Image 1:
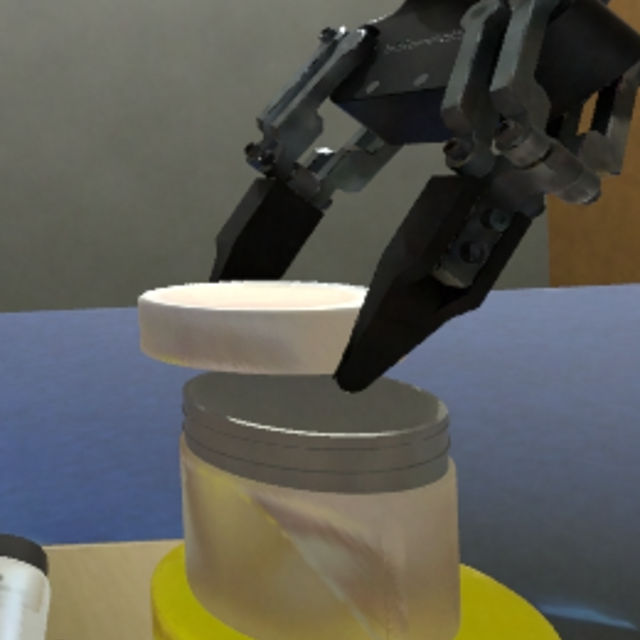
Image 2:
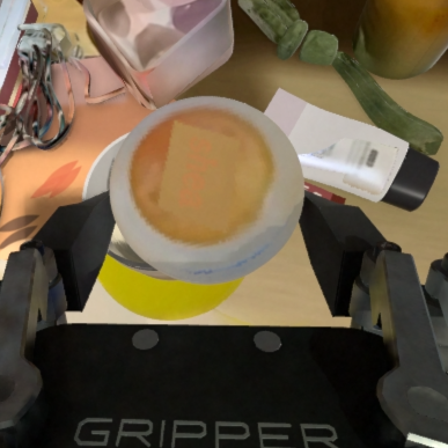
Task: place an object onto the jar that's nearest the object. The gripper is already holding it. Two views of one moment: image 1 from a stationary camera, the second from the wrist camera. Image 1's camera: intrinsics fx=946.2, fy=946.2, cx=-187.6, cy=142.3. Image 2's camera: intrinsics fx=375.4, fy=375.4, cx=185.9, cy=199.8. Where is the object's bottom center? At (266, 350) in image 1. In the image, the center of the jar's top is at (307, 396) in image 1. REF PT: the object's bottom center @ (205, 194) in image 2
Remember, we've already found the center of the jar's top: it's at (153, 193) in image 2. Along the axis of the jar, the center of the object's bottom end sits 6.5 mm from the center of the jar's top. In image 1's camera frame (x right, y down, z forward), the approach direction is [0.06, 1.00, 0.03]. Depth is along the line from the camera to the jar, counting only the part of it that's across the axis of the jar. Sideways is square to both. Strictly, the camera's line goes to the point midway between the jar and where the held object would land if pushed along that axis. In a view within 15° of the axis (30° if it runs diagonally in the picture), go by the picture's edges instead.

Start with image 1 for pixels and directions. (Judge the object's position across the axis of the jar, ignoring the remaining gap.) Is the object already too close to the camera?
No
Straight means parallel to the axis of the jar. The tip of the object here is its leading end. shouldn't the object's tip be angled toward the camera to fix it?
no
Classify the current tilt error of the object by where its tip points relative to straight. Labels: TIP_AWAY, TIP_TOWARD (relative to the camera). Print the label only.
TIP_TOWARD
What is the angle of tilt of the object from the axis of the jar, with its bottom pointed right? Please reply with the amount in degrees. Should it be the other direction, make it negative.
2
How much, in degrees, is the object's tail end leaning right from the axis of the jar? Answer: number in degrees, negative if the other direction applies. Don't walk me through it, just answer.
-2
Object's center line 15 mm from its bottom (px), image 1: (263, 298)
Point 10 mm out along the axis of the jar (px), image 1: (305, 358)
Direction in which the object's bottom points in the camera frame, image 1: [0.05, 1.00, -0.04]
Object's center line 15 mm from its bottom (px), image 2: (205, 182)
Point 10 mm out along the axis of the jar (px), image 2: (147, 185)
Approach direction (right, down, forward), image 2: [0.12, 0.28, 0.95]
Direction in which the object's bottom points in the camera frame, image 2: [0.05, 0.27, 0.96]
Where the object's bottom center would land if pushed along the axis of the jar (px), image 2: (206, 199)
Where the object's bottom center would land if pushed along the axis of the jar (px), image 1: (267, 372)
